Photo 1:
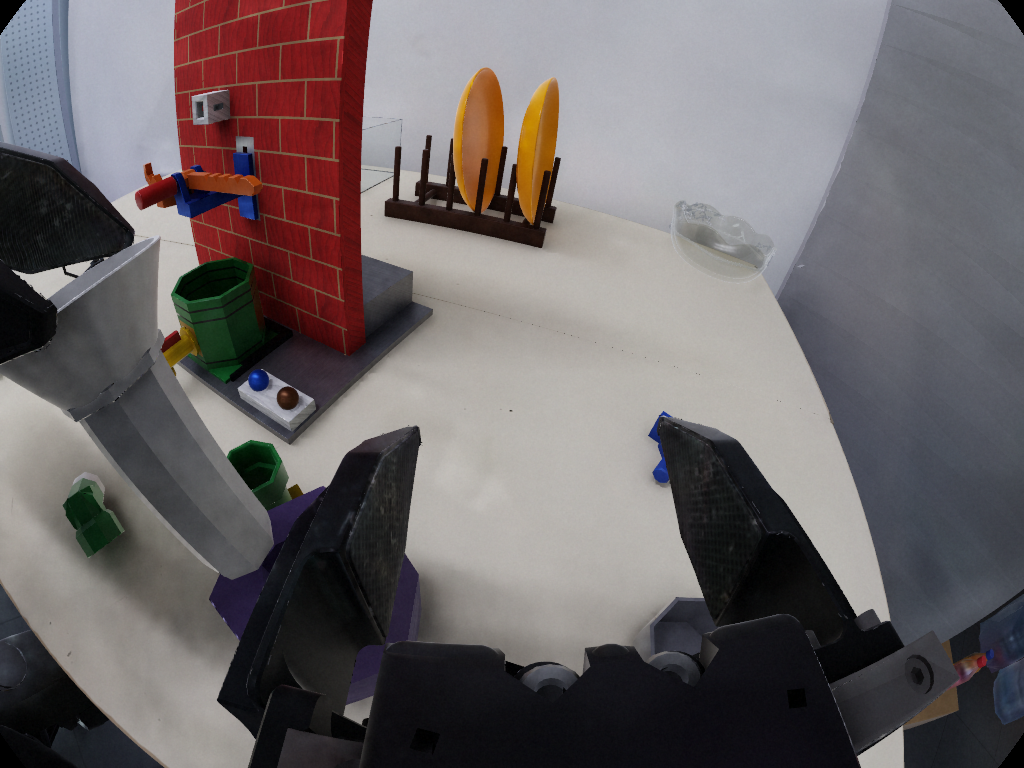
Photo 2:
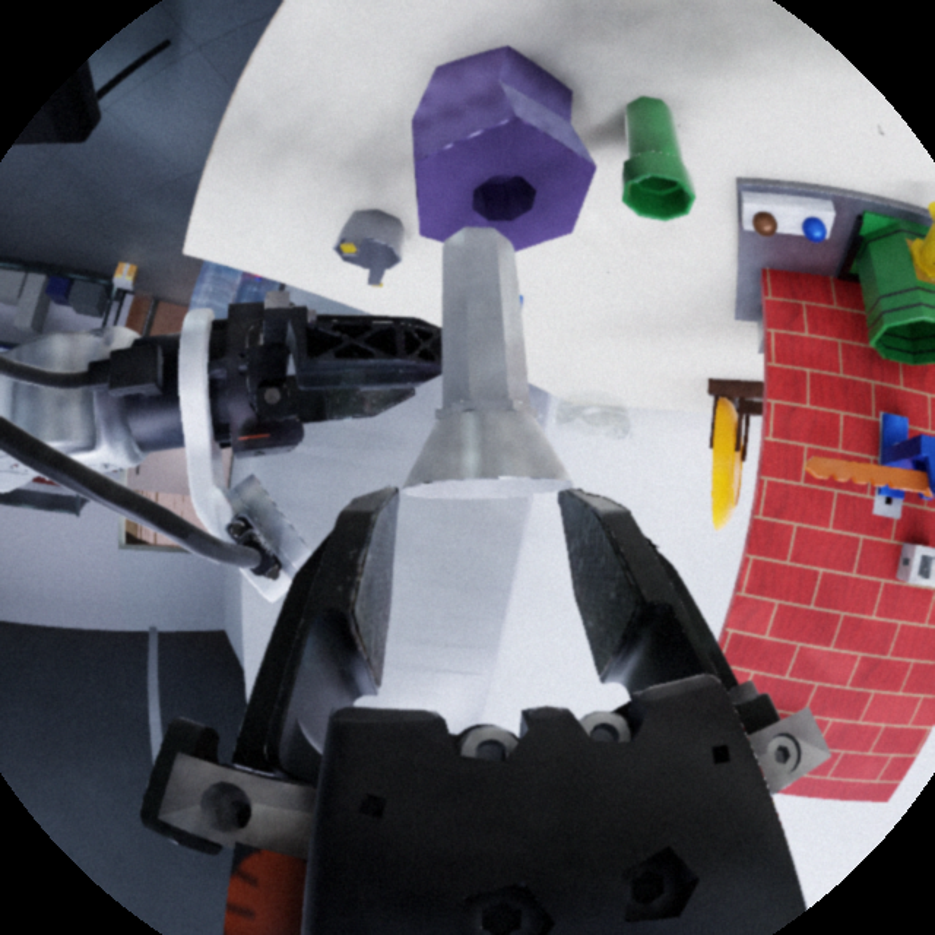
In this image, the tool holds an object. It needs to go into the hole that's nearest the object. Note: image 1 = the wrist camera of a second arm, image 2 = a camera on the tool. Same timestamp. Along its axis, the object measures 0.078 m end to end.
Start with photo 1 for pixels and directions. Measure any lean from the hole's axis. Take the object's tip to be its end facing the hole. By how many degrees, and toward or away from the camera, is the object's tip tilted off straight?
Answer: 5 degrees, away from the camera.
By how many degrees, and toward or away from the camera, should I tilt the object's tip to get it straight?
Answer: 5 degrees, toward the camera.
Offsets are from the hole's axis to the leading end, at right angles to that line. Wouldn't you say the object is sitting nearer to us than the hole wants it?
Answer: Yes
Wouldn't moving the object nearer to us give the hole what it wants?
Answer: No
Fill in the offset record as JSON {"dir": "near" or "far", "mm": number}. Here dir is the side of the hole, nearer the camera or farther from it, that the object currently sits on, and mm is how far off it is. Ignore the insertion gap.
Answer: {"dir": "near", "mm": 11.6}
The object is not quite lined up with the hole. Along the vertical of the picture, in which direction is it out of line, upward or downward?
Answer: Downward
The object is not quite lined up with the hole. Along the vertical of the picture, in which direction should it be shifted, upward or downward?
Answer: Upward
